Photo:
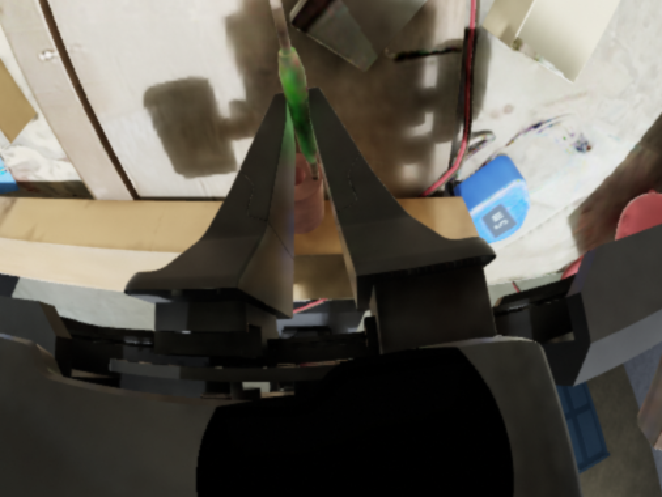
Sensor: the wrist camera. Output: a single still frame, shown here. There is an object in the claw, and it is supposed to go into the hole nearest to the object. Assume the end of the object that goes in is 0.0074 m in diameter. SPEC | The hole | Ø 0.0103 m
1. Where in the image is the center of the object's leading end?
[315, 177]
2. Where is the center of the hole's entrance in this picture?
[294, 176]
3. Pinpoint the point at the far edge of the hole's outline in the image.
[293, 166]
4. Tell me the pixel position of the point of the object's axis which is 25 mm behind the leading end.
[307, 144]
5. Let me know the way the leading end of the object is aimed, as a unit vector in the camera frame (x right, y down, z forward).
[0.12, 0.55, 0.83]
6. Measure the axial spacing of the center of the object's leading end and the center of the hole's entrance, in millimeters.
3
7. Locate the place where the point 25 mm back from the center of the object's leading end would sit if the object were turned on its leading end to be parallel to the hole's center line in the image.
[312, 144]
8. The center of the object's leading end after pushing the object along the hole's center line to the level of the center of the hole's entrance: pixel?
[315, 181]
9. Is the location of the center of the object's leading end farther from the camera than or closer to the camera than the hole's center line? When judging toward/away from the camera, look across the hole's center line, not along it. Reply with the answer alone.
closer
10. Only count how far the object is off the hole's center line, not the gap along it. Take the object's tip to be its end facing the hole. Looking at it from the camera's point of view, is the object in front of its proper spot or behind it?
front
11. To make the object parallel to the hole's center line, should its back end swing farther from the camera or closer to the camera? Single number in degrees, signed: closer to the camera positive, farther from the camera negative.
1
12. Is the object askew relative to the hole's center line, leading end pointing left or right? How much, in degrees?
4° right
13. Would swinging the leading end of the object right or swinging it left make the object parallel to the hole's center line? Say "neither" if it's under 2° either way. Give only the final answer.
left
